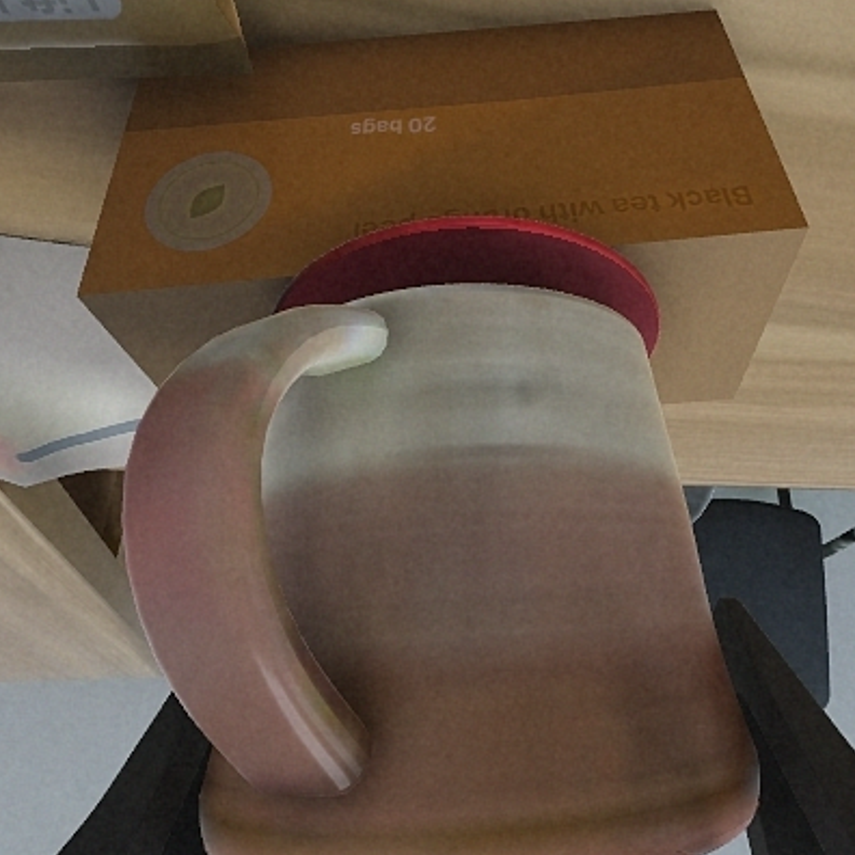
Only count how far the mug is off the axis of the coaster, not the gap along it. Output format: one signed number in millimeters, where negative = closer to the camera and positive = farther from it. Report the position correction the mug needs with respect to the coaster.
14.9
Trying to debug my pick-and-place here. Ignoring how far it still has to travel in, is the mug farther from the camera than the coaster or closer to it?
Closer
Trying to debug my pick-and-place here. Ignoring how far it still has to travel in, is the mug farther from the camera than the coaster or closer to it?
Closer
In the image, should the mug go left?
No
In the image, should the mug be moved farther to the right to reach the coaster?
Yes
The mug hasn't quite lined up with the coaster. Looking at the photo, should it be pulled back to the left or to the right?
It should be pulled back to the right.
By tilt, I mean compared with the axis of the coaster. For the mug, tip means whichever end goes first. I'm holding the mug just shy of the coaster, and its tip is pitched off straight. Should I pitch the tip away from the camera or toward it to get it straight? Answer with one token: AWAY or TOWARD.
AWAY
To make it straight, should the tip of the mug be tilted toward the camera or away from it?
The tip should be tilted 8.9° away from the camera.
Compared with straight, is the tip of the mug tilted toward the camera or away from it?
The tip is tilted 8.9° toward the camera.
